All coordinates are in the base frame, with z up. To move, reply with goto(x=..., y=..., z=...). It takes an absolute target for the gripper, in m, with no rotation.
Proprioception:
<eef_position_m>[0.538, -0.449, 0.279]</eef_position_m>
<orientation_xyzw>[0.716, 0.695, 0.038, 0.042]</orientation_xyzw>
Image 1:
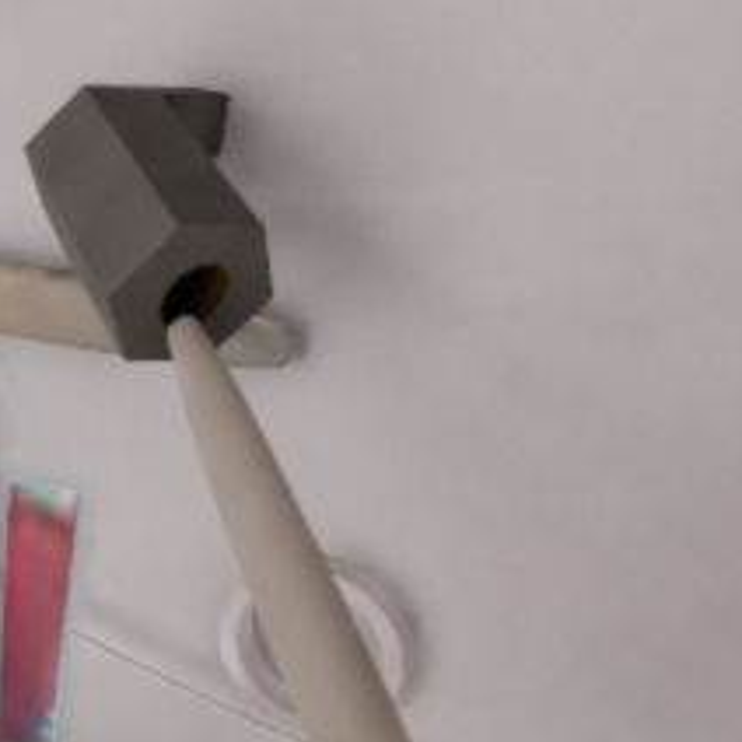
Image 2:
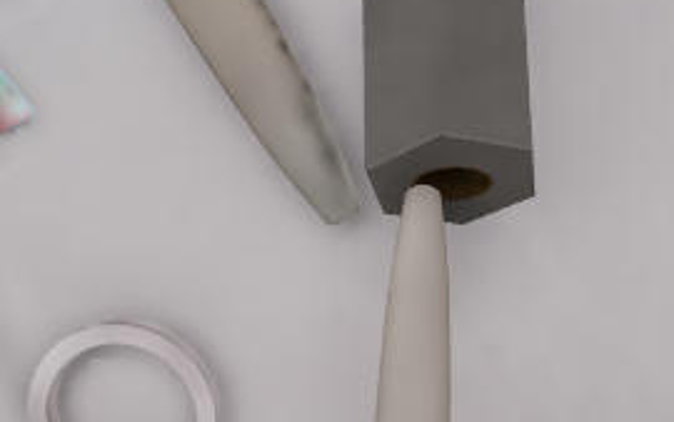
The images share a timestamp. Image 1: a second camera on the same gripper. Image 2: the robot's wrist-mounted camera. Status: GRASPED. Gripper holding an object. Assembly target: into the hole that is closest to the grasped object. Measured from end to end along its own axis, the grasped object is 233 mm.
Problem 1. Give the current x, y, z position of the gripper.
[0.538, -0.449, 0.279]
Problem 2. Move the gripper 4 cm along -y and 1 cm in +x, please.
goto(x=0.548, y=-0.489, z=0.279)
